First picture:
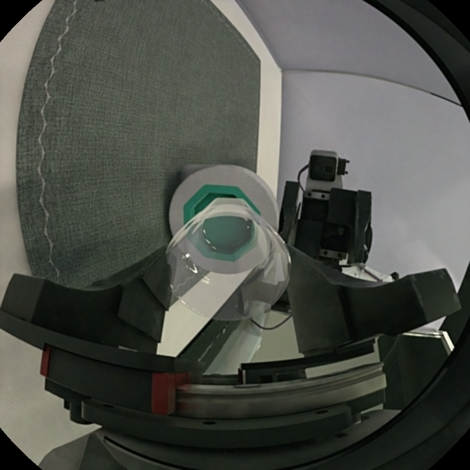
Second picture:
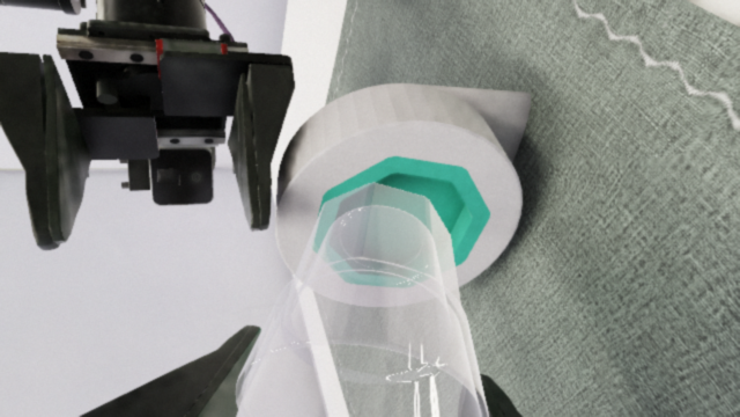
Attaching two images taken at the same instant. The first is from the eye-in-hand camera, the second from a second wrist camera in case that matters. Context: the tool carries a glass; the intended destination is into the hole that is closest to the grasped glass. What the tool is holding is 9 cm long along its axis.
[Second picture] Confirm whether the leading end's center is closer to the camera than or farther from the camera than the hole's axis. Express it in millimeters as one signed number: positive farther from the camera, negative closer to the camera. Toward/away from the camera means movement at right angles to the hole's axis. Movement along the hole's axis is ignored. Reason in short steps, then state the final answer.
The second picture: leading end at (381, 238), hole at (400, 230)
The first picture: leading end at (228, 227), hole at (219, 224)
Let g be the gap along the axis, d the offset away from the second picture's camera, and s the offset to the right in the second picture
s ≈ -10.3 mm
In the second picture it looks 1.4 mm out along the axis: 0.7 g + 0.71 d + 0.02 s = 1.4
In the first picture it looks 8.7 mm across the axis (right is positive): -0.89 d - 0.46 s = 8.7
Solving: g = 6.8 mm, d = -4.5 mm
=> -4.5

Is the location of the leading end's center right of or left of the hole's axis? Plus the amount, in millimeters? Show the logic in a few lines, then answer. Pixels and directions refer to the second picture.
Leading end at (381, 238), hole at (400, 230)
Gap along the axis ≈ 6.8 mm
Pushed straight in, it lands at (379, 229)
Its miss has a component of 20.7 px left
Scale that way ≈ 2.01 px/mm
Offset = 20.7 / 2.01 = 10.3 mm
=> left, 10.3 mm

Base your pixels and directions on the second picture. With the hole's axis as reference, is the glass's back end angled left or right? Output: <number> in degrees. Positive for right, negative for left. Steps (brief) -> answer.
Leading end at (381, 238)
50 mm back along its center line: (370, 322)
If it were straight, that would be at (398, 326)
The difference has a component of 25.4 px left
At about 2.51 px/mm, that's 25.4 / 2.51 = 10.1 mm
Its back end leans asin(10.1 / 50) = 12° that way, so its leading end points right
=> -12
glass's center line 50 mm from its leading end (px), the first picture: (228, 248)
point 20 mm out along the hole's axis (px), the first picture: (214, 231)
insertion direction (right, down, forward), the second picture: [-0.12, -0.65, 0.75]
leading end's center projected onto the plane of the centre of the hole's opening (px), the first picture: (230, 225)
